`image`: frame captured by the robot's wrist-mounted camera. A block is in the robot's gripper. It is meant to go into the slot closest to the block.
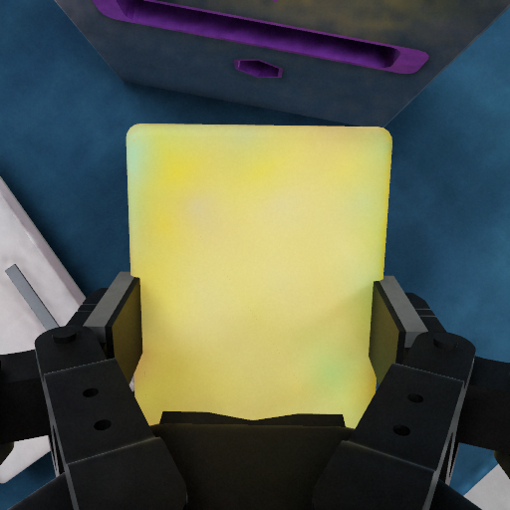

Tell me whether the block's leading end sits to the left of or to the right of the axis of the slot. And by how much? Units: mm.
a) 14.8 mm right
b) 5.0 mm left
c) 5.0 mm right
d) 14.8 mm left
c
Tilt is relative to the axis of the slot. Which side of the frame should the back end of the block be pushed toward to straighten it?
Left
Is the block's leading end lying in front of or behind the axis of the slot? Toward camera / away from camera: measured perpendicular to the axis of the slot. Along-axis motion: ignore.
Behind
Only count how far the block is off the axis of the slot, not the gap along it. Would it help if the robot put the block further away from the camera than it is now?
No
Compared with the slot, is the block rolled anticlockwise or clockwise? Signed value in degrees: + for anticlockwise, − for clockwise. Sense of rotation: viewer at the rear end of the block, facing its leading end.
-1
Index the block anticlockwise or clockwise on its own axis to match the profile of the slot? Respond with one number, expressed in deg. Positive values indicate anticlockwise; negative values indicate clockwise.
1
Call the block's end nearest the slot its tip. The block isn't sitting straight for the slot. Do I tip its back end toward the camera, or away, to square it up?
Toward
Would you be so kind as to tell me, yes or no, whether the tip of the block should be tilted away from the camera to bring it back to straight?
Yes
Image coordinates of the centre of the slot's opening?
(258,33)
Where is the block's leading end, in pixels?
(259,124)
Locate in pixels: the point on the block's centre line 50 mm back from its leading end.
(256,302)
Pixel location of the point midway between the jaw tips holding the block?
(255,305)
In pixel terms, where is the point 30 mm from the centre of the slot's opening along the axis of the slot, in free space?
(236,147)
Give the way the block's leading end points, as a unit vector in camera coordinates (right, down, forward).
[0.02, -0.97, -0.23]
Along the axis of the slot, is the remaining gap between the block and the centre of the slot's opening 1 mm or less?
No
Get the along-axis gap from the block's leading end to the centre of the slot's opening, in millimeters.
22.2 mm
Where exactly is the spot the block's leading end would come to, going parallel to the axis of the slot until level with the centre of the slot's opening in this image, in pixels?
(275,42)
